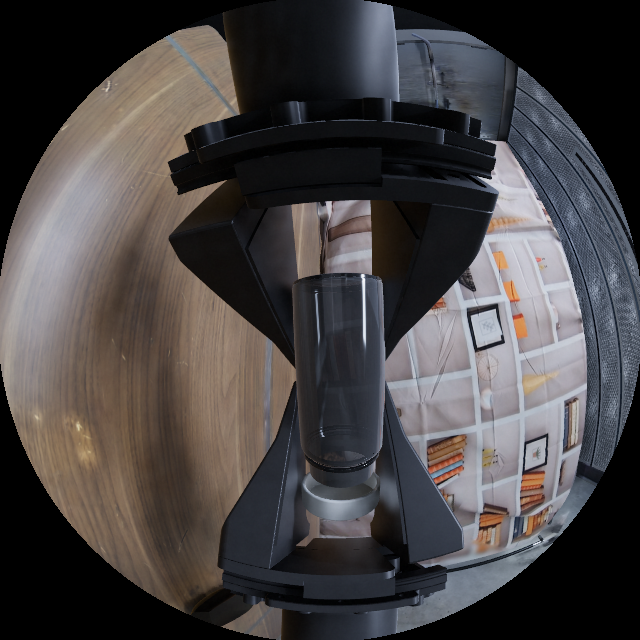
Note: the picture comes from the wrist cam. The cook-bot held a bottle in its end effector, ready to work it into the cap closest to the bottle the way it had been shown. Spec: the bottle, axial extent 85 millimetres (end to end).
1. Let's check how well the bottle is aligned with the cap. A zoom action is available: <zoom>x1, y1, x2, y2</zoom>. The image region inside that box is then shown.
<zoom>140, 250, 450, 560</zoom>
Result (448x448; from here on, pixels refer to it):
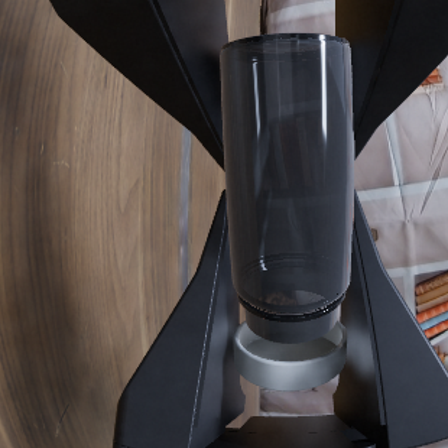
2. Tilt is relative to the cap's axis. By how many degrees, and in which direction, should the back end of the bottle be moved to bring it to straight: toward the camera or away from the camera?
11°, away from the camera
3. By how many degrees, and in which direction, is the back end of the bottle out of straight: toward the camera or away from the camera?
11°, toward the camera
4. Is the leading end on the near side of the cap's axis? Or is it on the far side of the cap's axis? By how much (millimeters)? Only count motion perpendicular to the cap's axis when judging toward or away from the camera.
far side, 7 mm
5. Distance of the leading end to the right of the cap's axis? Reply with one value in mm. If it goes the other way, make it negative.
0
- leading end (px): (291, 314)
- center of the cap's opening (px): (290, 333)
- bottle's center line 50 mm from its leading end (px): (289, 170)
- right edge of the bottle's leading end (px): (337, 312)
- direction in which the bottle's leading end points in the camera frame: [0.04, 1.00, 0.00]
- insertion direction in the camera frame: [0.02, 0.98, -0.19]
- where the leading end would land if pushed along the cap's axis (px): (291, 323)
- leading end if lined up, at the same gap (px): (290, 323)
